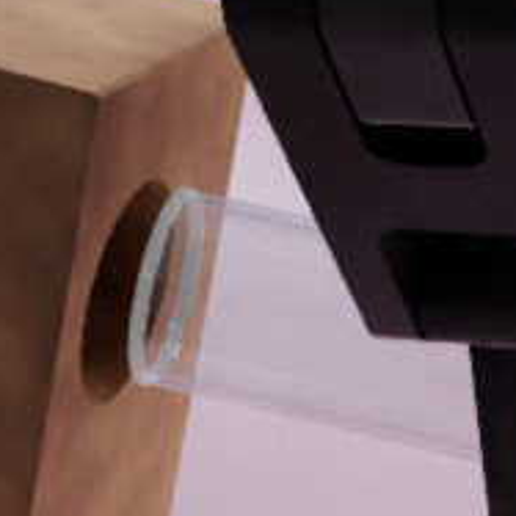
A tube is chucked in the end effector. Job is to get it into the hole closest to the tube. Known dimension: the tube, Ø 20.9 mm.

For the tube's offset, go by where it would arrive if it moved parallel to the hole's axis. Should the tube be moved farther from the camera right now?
No

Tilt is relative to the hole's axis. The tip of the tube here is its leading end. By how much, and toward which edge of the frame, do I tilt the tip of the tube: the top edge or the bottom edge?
2° toward the top edge

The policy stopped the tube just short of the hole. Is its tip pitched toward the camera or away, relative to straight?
Its tip is pitched toward the camera.

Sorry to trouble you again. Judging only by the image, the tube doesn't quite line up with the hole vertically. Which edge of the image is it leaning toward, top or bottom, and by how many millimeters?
Top, 1.7 mm
